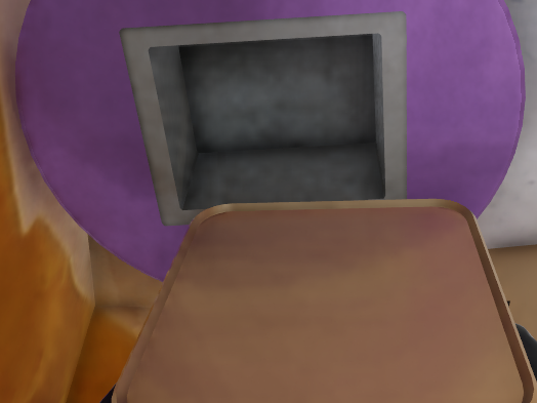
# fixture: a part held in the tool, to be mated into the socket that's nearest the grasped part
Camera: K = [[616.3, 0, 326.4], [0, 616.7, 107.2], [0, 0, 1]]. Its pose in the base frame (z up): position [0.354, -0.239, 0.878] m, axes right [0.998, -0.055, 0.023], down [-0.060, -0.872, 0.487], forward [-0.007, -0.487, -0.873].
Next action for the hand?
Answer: Swing the part's back end 4° to the right and 8° away from the viewer, pivoting on its leading end. Move the part 13 mm to the left and 15 mm toward the viewer. Then push it straight in.
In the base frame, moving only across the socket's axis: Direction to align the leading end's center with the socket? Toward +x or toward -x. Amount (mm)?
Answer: -x, 11 mm
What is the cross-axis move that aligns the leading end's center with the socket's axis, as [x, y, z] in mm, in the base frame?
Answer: [-11.5, 16.0, 0.0]
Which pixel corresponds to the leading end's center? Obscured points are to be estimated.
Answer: (336, 296)
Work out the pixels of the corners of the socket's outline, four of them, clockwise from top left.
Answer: (145, 47), (383, 32), (385, 198), (180, 210)
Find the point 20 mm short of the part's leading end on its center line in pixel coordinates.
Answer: (334, 381)
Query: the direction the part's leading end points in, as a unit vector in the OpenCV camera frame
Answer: [0.03, -0.35, 0.94]
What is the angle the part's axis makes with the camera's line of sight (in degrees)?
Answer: 38°
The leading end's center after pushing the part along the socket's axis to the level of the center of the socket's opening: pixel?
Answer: (331, 185)
